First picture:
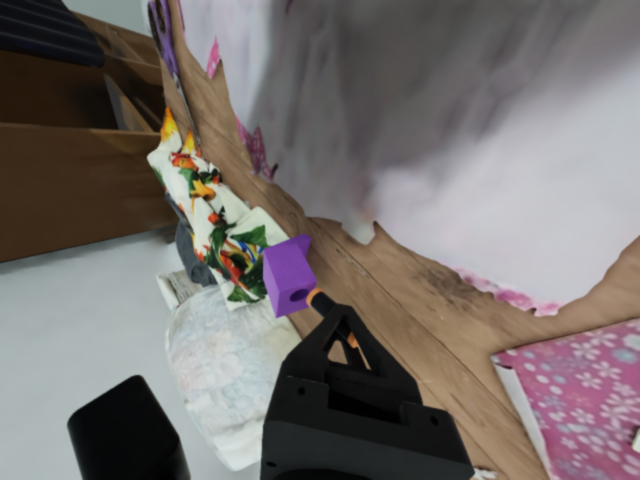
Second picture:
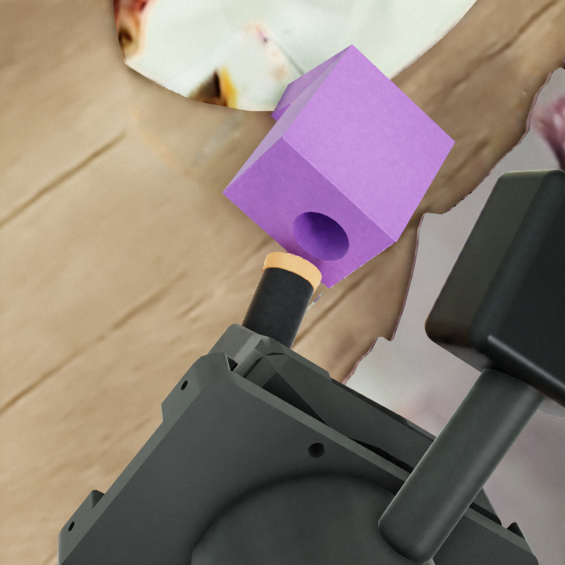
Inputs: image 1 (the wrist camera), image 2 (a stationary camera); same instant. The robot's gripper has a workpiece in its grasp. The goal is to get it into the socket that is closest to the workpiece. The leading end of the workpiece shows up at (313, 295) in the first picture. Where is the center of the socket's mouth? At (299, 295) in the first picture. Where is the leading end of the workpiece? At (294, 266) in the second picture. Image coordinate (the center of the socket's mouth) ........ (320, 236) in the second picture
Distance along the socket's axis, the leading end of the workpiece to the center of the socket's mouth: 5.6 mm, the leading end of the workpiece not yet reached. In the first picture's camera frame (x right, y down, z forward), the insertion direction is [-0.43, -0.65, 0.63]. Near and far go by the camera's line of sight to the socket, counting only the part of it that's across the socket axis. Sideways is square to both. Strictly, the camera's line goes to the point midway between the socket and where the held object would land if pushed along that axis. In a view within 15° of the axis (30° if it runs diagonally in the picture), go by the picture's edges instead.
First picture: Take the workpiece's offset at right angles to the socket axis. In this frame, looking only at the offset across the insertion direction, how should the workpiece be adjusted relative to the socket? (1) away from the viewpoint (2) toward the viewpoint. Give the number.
2
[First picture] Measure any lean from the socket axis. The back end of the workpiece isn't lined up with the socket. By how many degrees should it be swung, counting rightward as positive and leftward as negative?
-18°
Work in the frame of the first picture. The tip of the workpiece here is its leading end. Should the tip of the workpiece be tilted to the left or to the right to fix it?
The tip should be tilted to the right.
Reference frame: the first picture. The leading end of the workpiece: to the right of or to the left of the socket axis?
Right
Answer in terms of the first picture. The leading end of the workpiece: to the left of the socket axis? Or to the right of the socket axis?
Right
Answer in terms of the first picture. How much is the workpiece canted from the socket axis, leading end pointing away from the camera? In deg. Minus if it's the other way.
8
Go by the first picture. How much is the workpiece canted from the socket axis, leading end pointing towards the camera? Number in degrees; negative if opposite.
-8
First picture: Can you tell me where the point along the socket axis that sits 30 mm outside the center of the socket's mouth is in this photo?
(312, 324)
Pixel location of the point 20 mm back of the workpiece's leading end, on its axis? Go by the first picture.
(327, 308)
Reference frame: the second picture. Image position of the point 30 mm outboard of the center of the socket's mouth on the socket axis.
(279, 298)
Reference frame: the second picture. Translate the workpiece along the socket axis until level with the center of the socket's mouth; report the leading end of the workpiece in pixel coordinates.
(301, 255)
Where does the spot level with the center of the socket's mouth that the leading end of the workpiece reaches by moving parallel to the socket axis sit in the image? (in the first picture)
(311, 291)
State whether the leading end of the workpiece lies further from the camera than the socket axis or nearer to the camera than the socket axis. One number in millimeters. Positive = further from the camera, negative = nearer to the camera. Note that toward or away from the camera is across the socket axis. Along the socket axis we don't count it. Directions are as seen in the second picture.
12
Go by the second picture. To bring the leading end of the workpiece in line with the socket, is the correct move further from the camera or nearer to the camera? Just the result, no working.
Nearer
